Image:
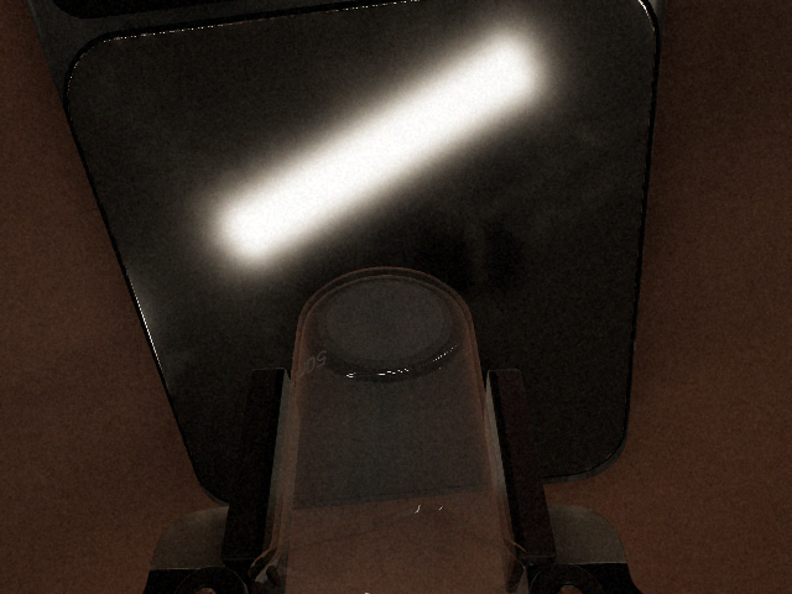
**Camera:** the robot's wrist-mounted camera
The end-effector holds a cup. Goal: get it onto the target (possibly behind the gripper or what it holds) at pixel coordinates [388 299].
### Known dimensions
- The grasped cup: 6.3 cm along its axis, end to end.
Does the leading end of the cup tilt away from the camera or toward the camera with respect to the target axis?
Toward
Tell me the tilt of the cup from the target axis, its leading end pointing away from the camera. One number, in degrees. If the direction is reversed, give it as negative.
-19
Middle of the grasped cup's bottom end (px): (385, 322)
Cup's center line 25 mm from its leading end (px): (387, 406)
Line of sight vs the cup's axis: 48°
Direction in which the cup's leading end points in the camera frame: [-0.03, -0.71, 0.70]
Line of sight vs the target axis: 27°
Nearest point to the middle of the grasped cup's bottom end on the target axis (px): (388, 324)
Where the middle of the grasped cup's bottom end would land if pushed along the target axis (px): (384, 297)
